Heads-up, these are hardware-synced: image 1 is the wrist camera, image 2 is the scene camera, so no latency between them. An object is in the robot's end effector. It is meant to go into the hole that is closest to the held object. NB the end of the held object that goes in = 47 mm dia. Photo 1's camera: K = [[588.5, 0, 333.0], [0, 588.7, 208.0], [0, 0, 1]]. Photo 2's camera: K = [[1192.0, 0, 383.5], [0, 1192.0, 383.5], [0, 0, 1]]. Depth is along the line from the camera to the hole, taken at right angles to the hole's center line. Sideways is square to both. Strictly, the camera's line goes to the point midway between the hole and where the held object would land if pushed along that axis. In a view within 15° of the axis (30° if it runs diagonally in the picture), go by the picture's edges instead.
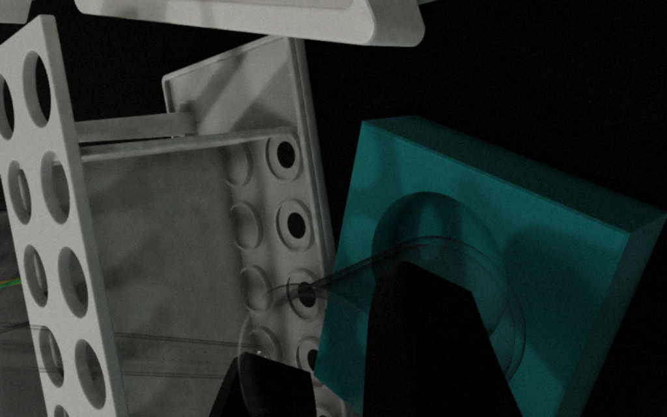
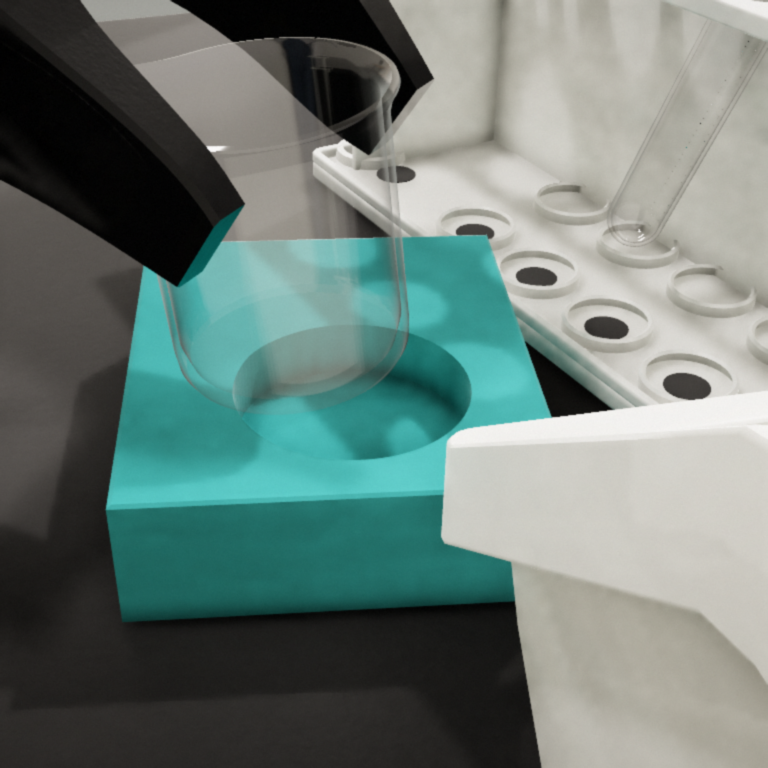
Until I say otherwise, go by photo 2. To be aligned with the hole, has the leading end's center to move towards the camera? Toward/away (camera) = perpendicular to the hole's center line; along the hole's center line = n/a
yes

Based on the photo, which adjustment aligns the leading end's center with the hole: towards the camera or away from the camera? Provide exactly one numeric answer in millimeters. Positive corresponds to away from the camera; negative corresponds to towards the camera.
-5.6

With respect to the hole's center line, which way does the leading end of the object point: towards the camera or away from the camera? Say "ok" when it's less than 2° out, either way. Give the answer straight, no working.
ok

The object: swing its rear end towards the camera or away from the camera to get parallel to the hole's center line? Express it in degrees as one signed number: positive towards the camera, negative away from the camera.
-1

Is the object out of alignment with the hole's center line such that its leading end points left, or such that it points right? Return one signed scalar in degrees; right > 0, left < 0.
6
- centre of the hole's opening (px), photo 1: (432, 272)
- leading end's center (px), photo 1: (447, 314)
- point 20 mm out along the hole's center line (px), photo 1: (389, 291)
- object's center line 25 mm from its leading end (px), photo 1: (398, 348)
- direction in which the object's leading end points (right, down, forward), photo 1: [0.63, -0.20, 0.75]
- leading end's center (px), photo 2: (295, 349)
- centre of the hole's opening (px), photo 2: (351, 386)
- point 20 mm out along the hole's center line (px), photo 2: (352, 300)
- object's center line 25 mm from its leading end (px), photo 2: (277, 239)
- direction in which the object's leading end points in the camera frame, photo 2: [0.09, 0.81, 0.58]
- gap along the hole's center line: 5.5 mm
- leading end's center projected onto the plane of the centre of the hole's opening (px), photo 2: (295, 371)
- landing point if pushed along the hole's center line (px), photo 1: (458, 309)

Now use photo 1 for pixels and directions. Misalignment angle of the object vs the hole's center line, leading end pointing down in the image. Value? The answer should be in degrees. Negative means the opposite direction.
-4

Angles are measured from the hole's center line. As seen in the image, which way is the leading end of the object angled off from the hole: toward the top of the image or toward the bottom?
top

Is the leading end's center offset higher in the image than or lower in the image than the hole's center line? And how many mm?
12.3 mm lower

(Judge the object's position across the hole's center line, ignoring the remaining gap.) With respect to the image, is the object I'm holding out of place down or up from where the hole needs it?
down
